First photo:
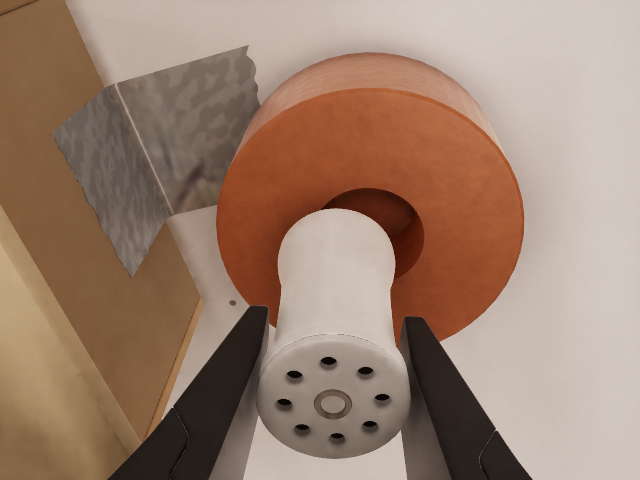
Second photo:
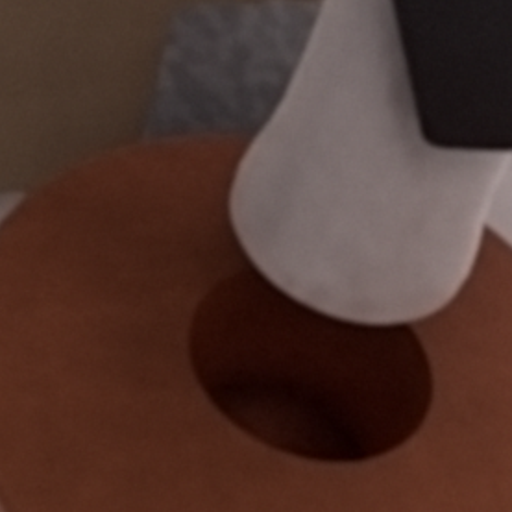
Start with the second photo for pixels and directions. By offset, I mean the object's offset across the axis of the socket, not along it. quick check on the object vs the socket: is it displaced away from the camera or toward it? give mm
away from the camera, 8.2 mm

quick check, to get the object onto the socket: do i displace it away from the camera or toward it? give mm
toward the camera, 8.2 mm

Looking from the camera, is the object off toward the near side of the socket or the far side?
Far side

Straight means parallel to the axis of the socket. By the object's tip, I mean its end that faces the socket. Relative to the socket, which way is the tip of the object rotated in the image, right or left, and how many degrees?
Left, 2 degrees

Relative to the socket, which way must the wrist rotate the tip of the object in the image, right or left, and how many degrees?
Right, 2 degrees
